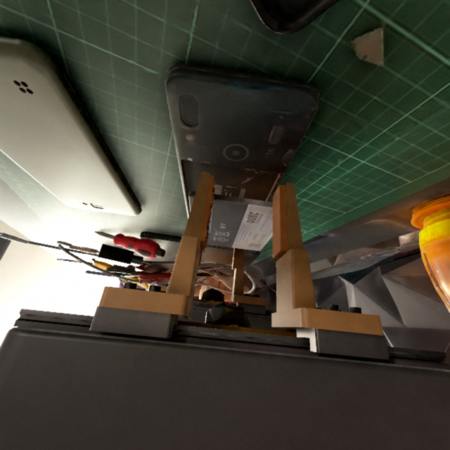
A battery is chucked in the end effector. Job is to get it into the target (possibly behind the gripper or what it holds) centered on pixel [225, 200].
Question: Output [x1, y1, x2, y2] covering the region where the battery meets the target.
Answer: [150, 90, 360, 300]
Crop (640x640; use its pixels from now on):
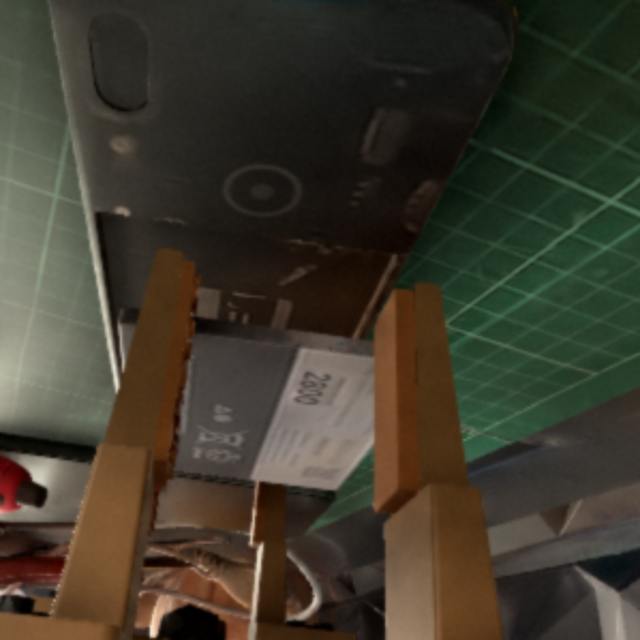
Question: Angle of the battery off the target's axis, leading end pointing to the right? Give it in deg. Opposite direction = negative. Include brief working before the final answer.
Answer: Leading end at (253, 412)
10 mm back along its center line: (249, 451)
If it were straight, that would be at (249, 451)
The difference has a component of 0.4 px to the right
At about 4.37 px/mm, that's 0.4 / 4.37 = 0.1 mm
Its back end leans asin(0.1 / 10) = 1° that way, so its leading end points to the left
=> -1
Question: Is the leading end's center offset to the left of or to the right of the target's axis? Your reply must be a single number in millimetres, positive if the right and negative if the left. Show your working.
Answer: Leading end at (253, 412), target at (231, 335)
Gap along the axis ≈ 22.8 mm
Pushed straight in, it lands at (262, 329)
Its miss has a component of 30.4 px to the right
Scale that way ≈ 3.96 px/mm
Offset = 30.4 / 3.96 = 7.7 mm
=> 7.7
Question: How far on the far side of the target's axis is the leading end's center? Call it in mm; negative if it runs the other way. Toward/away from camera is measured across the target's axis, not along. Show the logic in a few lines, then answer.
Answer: Leading end at (253, 412), target at (231, 335)
Gap along the axis ≈ 22.8 mm
Pushed straight in, it lands at (262, 329)
Its miss has a component of 9.0 px nearer to the camera
Scale that way ≈ 2.07 px/mm
Offset = 9.0 / 2.07 = 4.3 mm
=> -4.3
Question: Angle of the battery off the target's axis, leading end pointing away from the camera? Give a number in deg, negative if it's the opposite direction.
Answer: 0
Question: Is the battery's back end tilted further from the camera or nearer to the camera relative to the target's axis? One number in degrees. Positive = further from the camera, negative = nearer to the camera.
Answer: 0
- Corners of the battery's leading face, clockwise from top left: (120, 303), (438, 348), (337, 480), (133, 453)
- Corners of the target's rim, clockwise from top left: (92, 210), (400, 254), (320, 415), (120, 388)
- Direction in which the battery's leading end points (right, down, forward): [0.10, -0.90, 0.42]
